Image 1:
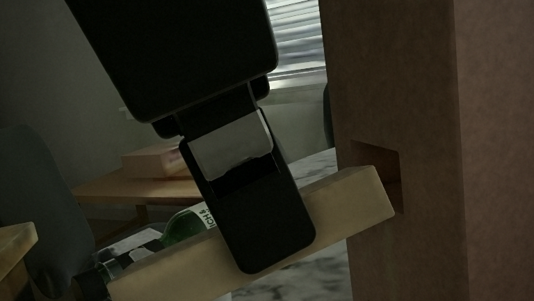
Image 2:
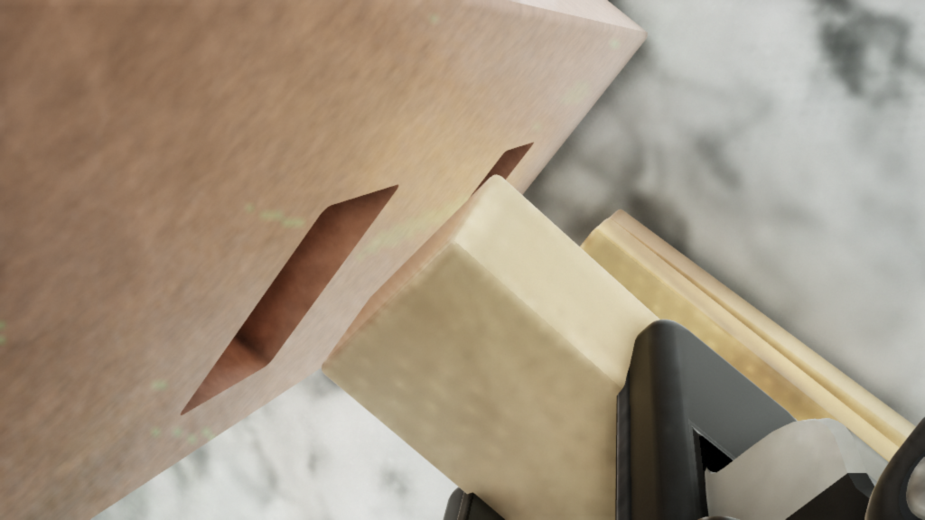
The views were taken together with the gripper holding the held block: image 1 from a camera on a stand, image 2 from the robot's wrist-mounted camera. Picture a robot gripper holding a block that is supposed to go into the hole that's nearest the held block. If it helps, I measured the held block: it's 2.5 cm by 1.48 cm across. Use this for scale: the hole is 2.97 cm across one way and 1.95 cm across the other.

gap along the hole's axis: 8 mm

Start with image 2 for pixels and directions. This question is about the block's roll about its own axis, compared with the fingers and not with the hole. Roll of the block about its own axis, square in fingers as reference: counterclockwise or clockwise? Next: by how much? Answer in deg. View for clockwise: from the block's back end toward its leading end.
counterclockwise, 12°

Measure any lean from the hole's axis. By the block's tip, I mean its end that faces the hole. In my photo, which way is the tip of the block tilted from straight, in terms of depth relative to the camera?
Toward the camera

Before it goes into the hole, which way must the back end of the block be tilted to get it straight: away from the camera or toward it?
The back end must be tilted 14° toward the camera.
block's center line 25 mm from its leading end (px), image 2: [577, 421]
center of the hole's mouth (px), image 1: [374, 173]
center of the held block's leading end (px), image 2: [405, 271]
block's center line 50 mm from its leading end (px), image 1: [212, 259]

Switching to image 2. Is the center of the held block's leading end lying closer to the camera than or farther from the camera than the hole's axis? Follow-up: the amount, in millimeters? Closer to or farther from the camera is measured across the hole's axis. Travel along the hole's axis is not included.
closer, 4 mm
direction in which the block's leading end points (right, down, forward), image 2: [-0.74, -0.66, -0.13]
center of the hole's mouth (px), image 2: [293, 296]

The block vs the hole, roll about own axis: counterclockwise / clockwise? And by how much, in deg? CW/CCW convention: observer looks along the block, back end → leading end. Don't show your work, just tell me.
counterclockwise, 15°
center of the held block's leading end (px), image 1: [369, 188]
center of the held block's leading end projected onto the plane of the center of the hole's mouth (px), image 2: [348, 221]
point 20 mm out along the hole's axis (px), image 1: [318, 186]
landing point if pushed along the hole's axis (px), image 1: [393, 182]

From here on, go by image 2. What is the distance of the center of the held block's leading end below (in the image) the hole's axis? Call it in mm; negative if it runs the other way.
-10

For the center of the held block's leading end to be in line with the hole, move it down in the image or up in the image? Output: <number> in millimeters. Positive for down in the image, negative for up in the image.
10

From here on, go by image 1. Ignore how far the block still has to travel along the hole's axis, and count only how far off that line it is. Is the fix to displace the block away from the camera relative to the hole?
Yes

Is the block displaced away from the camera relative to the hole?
No

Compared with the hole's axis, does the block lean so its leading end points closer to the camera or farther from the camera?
closer

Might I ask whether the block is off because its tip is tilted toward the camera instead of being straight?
Yes
